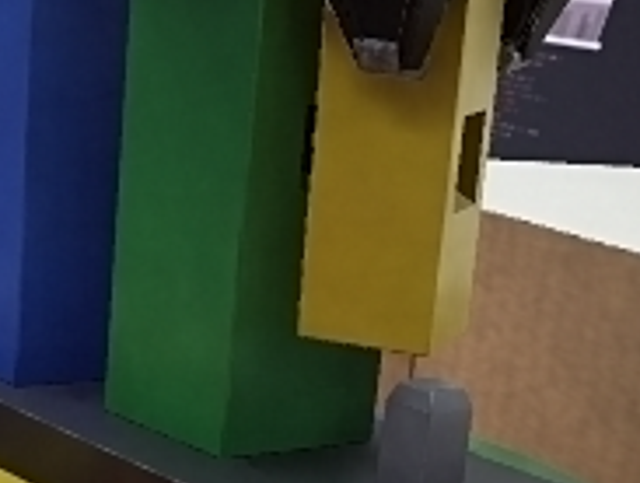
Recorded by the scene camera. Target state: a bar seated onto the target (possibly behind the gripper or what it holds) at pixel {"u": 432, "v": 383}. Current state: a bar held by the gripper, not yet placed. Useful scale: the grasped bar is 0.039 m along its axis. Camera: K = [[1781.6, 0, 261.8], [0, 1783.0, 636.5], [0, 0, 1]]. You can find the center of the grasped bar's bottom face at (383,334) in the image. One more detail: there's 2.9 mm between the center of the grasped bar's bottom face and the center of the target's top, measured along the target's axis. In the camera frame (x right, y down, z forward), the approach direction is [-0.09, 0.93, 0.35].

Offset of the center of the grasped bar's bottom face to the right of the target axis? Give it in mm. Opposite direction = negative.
-5.5
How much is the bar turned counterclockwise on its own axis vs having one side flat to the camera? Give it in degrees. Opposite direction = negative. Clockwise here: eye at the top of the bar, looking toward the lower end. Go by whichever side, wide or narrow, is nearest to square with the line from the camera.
-17
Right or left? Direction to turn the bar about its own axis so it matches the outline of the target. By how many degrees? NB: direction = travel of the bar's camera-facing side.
left, 30°
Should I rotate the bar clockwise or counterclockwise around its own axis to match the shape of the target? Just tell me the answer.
clockwise
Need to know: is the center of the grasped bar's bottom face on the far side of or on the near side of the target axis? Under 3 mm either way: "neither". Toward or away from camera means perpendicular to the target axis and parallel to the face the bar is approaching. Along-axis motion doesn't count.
far side
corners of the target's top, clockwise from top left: (391,378), (432,375), (473,388), (431,392)
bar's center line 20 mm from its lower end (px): (403,135)
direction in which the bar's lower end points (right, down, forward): [-0.07, 0.92, 0.38]
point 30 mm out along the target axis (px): (472,69)
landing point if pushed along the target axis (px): (380,361)
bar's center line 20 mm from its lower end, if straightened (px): (407,134)
